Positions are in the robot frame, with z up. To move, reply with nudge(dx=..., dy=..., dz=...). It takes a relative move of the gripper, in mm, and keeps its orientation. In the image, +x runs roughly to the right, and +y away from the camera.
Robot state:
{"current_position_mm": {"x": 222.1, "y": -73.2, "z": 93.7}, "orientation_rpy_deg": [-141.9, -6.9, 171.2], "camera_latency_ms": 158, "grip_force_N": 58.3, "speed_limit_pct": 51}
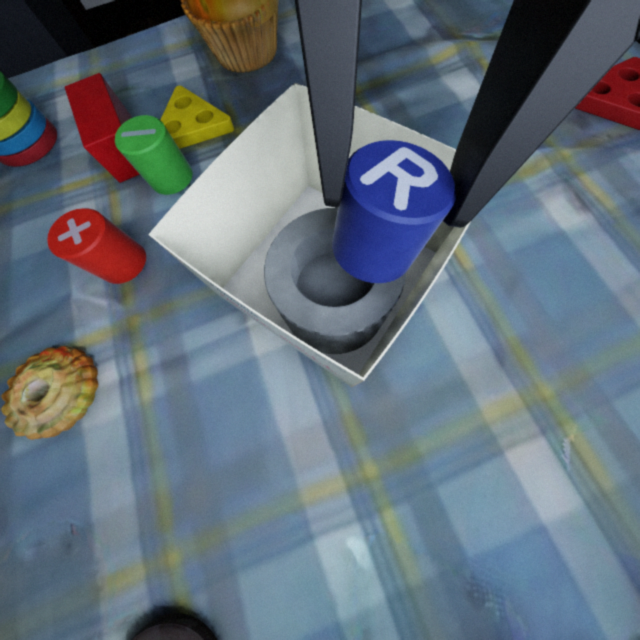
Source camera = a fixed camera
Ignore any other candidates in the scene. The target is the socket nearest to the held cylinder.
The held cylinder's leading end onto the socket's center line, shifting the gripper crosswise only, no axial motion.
nudge(dx=-13.3, dy=-2.8, dz=0.0)
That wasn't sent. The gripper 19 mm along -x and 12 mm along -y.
nudge(dx=-19.0, dy=-12.0, dz=0.0)
